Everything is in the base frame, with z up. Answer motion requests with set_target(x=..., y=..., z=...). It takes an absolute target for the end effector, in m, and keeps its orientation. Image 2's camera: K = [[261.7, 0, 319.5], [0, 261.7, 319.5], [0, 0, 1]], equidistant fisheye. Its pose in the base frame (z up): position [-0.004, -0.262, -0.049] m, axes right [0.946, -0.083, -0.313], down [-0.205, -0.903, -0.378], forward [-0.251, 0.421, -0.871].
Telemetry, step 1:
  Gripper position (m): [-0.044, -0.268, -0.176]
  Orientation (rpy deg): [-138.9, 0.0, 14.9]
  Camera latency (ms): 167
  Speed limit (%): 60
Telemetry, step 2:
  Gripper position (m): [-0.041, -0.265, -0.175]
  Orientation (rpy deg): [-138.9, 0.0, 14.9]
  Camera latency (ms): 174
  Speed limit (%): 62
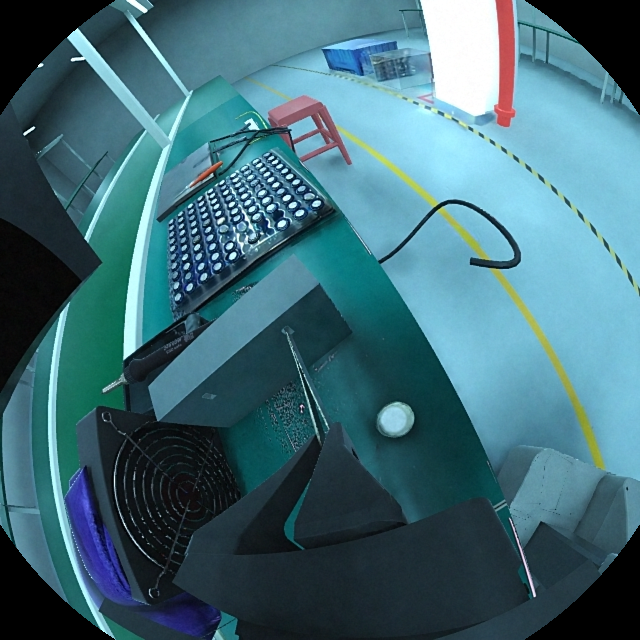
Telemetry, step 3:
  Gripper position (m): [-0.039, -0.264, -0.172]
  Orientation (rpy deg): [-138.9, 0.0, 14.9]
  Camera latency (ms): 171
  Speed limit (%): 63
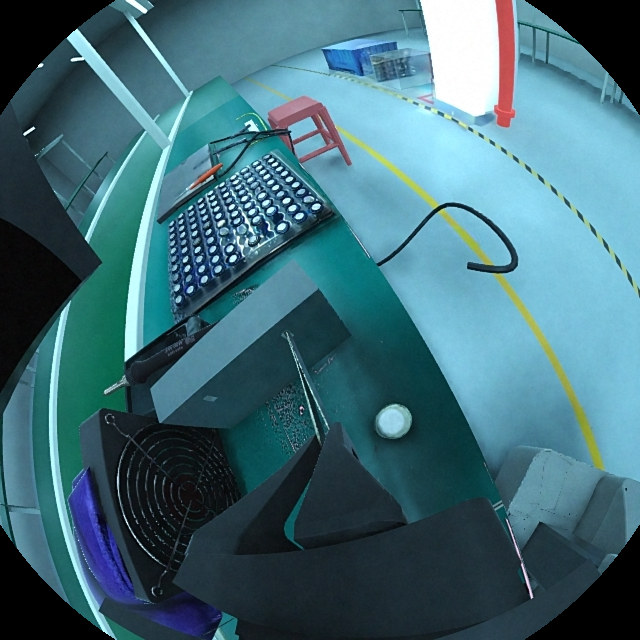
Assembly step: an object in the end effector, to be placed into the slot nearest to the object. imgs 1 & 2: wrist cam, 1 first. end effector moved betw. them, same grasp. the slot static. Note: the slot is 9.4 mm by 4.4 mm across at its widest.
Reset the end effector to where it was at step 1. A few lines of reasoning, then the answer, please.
Now at [-0.039, -0.264, -0.172]
Move by [-0.005, -0.004, -0.004]
x: -0.039 - 0.005 = -0.044
y: -0.264 - 0.004 = -0.268
z: -0.172 - 0.004 = -0.176
Answer: set_target(x=-0.044, y=-0.268, z=-0.176)
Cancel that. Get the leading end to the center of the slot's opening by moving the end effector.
set_target(x=-0.043, y=-0.261, z=-0.180)
